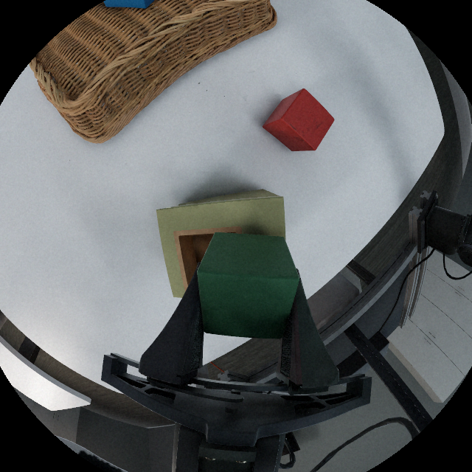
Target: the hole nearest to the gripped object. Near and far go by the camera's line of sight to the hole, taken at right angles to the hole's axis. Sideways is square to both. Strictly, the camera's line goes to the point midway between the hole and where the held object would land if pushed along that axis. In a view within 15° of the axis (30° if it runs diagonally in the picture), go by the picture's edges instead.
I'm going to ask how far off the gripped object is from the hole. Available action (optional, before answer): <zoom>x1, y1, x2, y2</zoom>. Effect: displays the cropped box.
<zoom>170, 150, 400, 380</zoom>
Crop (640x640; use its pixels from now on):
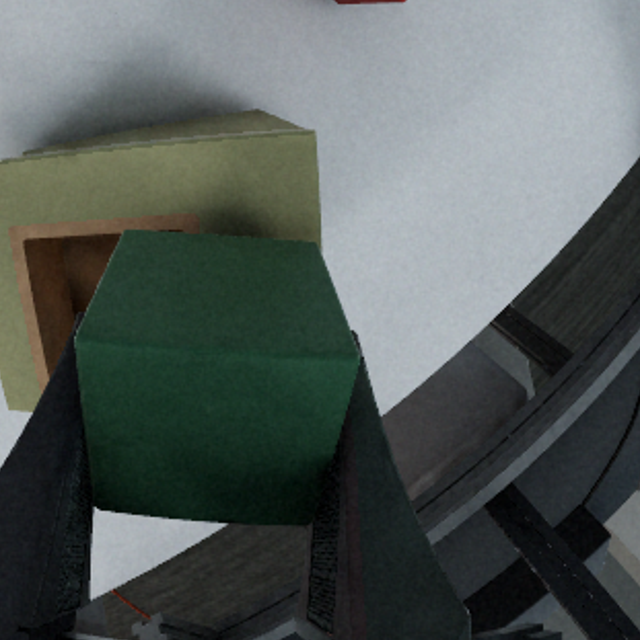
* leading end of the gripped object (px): [215, 317]
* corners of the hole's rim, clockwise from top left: [22, 239], [185, 228], [200, 387], [49, 385]
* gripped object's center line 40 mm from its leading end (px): [207, 417]
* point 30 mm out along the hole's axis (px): [76, 356]
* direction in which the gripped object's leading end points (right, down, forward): [0.09, -0.39, 0.91]
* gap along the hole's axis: 11.0 mm
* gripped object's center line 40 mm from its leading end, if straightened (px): [195, 390]
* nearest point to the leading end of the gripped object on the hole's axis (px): [99, 328]
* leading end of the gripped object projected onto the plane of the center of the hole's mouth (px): [219, 303]
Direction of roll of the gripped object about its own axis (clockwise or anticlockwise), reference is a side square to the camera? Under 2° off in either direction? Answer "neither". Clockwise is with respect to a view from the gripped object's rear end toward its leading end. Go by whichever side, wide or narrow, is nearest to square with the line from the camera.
neither
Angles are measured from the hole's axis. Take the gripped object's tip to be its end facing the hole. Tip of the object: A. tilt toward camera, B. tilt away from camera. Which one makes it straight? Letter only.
B
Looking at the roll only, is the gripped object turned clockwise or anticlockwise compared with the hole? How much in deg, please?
clockwise, 9°
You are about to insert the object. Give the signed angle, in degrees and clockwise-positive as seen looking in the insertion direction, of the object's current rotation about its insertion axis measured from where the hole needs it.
+9°
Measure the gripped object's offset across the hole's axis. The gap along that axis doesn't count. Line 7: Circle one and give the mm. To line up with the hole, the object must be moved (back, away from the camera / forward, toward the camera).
Back, away from the camera, 20.3 mm
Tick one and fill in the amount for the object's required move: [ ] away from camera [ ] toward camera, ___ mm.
Away from camera, 20.3 mm
